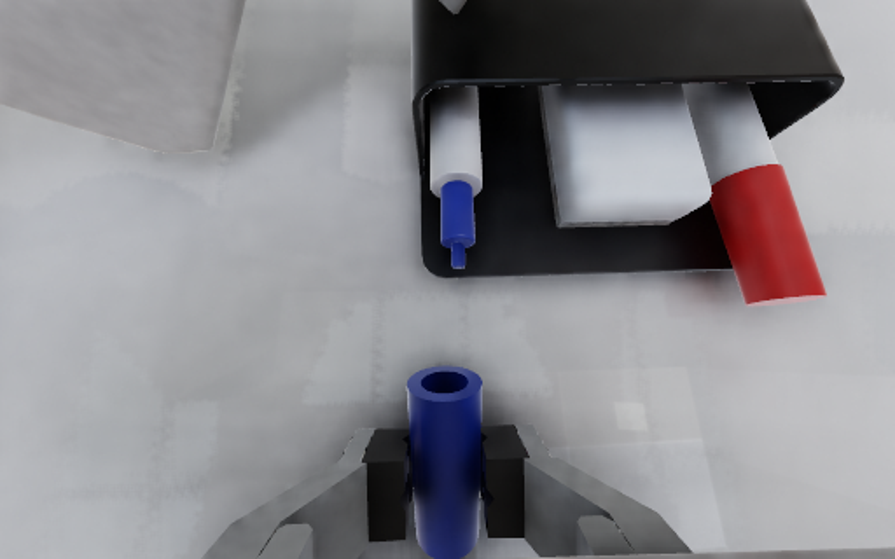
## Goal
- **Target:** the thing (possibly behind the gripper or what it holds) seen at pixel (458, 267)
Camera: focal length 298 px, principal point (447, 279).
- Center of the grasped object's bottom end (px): (444, 381)
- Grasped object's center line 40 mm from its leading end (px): (447, 521)
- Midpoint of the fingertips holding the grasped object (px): (445, 448)
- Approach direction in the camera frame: [-0.03, -0.97, 0.25]
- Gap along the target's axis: 32.8 mm
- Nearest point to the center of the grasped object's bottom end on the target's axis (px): (463, 378)
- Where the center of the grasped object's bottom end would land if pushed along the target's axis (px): (441, 258)
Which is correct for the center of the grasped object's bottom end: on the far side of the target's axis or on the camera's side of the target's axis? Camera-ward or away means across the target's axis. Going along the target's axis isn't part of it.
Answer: Camera's side
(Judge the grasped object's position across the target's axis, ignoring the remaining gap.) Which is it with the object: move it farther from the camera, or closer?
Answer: Move it farther from the camera, 9.6 mm.
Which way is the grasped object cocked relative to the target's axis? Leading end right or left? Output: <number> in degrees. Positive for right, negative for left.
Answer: 1
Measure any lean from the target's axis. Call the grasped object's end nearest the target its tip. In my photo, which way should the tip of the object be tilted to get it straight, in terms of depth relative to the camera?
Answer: Away from the camera
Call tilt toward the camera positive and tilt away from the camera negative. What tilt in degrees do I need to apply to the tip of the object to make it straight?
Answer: -22°
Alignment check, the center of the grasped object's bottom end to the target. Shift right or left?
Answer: Right
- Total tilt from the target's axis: 22°
